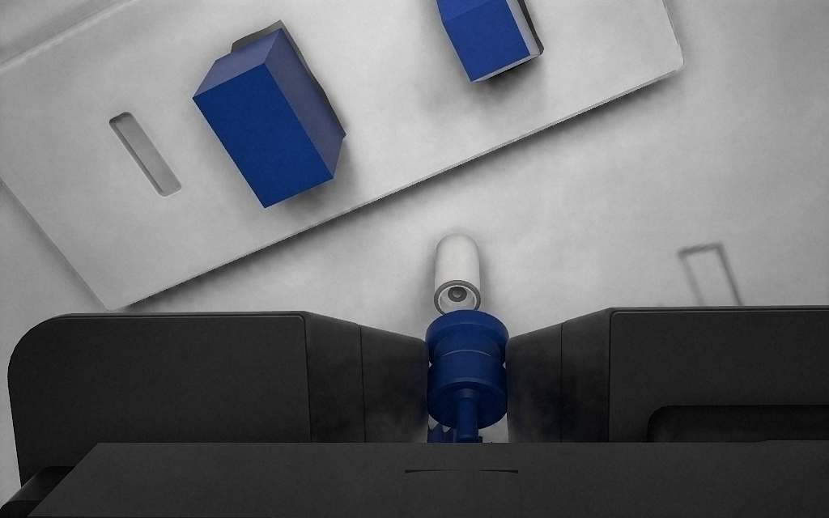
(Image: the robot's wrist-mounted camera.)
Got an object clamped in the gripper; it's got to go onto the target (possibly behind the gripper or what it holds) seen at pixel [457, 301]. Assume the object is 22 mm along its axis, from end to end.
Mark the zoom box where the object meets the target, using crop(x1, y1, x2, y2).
crop(350, 220, 590, 460)
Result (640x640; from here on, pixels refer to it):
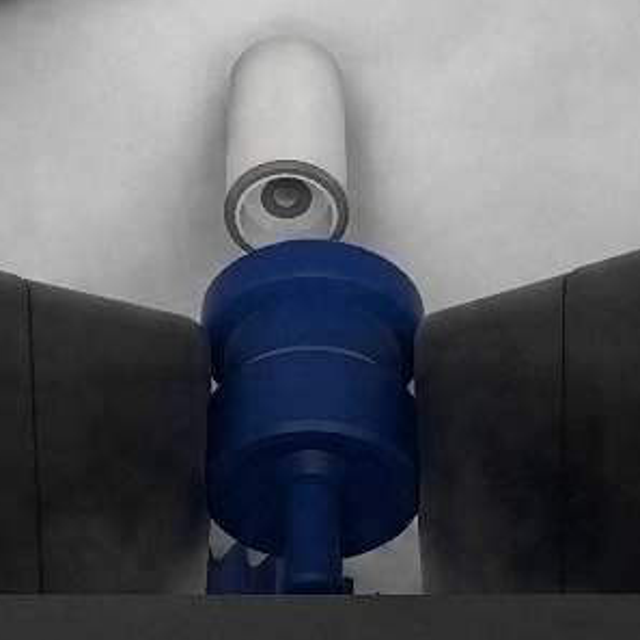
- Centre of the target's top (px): (286,216)
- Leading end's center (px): (312,312)
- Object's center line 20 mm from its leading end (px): (311,564)
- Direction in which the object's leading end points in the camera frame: [0.04, -0.67, 0.74]
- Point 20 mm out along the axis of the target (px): (286,405)
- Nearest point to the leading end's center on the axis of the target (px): (286,292)
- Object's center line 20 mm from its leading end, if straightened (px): (315,521)
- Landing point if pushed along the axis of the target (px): (311,236)

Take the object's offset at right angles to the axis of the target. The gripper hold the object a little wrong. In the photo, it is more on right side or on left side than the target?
Right side

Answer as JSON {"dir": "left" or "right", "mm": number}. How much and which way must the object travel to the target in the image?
{"dir": "left", "mm": 1.7}

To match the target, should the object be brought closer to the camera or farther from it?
Closer

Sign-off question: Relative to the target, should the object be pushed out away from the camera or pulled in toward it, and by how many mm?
In toward the camera, 1.6 mm

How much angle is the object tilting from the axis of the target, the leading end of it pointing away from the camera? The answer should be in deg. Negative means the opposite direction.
-10

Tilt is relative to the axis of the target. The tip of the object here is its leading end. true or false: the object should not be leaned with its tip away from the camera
false
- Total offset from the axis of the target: 2.3 mm
